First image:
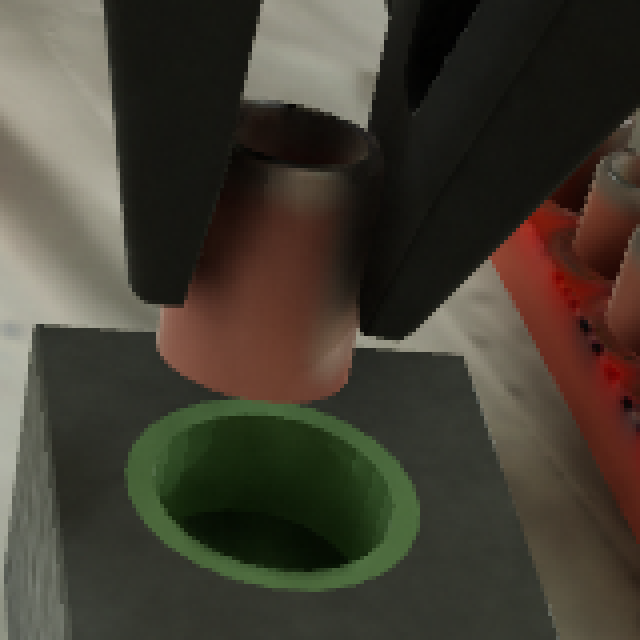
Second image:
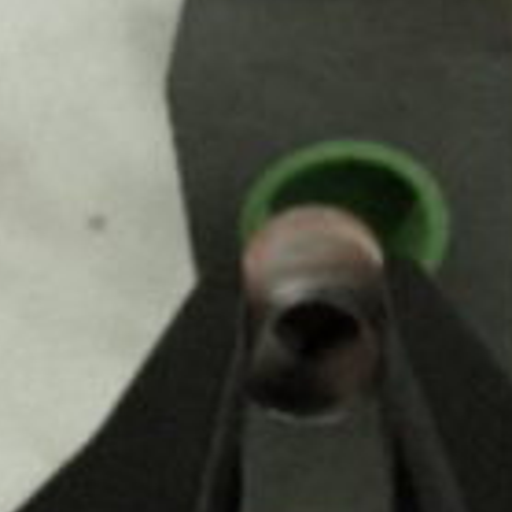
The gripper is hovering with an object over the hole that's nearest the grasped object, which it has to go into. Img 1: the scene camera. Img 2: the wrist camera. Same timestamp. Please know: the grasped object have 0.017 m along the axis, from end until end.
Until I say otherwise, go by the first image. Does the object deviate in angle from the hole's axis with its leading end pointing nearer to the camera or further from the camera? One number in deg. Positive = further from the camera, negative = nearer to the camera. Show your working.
Leading end at [253, 356]
10 mm back along its center line: [278, 227]
If it were straight, that would be at [279, 239]
The difference has a component of 14.1 px further from the camera
At about 7.94 px/mm, that's 14.1 / 7.94 = 1.8 mm
Its rear end leans asin(1.8 / 10) = 10° that way, so its leading end points nearer to the camera
Final answer: -10

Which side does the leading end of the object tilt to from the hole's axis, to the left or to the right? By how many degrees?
Right, 2°

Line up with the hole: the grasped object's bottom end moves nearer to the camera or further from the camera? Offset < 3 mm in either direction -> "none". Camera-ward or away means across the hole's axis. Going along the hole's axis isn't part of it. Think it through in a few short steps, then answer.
The first image: leading end at [253, 356], hole at [274, 489]
The second image: leading end at [313, 270], hole at [344, 230]
Let g be the gap along the axis, d the offset away from the first image's camera, and s the offset to the right in the first image
s ≈ -3.8 mm
In the first image it looks 8.9 mm out along the axis: 0.77 g + 0.64 d + 0.01 s = 8.9
In the second image it looks 3.6 mm out along the axis: 0.54 g - 0.81 d + 0.21 s = 3.6
Solving: g = 10.4 mm, d = 1.5 mm
Final answer: none

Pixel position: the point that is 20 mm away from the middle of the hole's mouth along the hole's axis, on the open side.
[329, 269]

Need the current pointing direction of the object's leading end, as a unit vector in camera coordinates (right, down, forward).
[-0.21, 0.80, 0.56]

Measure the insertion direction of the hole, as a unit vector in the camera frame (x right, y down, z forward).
[-0.22, 0.68, 0.70]

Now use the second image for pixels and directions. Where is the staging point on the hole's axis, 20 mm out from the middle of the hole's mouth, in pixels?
[353, 352]

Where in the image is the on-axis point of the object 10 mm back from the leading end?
[316, 317]

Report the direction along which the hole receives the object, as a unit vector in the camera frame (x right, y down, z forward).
[0.00, -0.35, 0.94]

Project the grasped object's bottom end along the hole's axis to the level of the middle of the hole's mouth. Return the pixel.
[312, 213]

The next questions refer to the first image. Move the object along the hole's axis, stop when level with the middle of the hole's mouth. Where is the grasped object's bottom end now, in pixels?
[229, 465]

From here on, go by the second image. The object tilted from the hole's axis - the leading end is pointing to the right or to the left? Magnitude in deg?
Left, 1°
